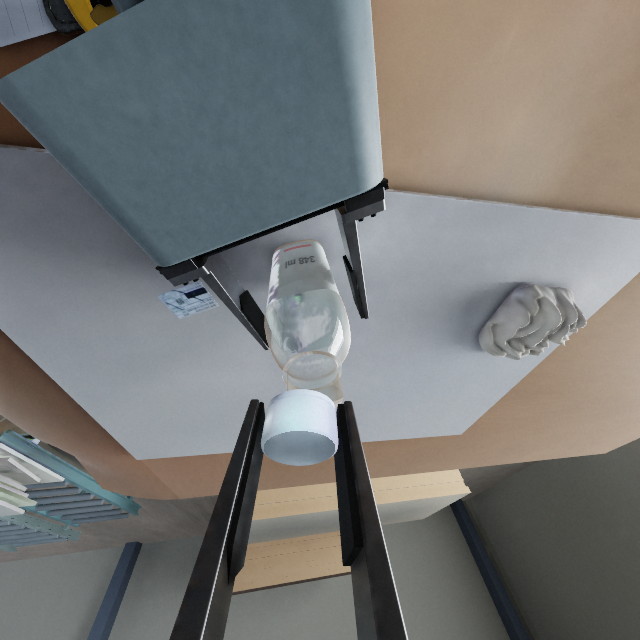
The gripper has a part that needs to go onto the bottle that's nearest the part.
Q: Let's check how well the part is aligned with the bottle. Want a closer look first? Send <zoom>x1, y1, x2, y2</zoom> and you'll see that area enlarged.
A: <zoom>210, 330, 380, 500</zoom>
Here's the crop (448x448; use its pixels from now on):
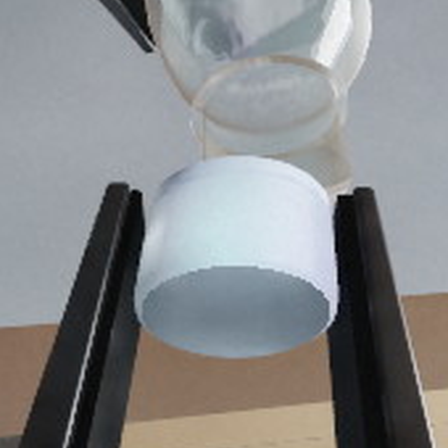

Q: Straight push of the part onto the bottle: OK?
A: Not yet. Tilt the part's rear end 5° to the right and 4° away from the viewer, pivoting on its leading end. Move the part 8.3 mm to the right and 0.9 mm away from the viewer. Then push it straight on.
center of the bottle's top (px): (278, 186)
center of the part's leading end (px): (241, 212)
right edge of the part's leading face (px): (330, 209)
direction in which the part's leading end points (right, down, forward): [-0.02, -0.57, 0.82]
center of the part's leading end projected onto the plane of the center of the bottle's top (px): (240, 188)
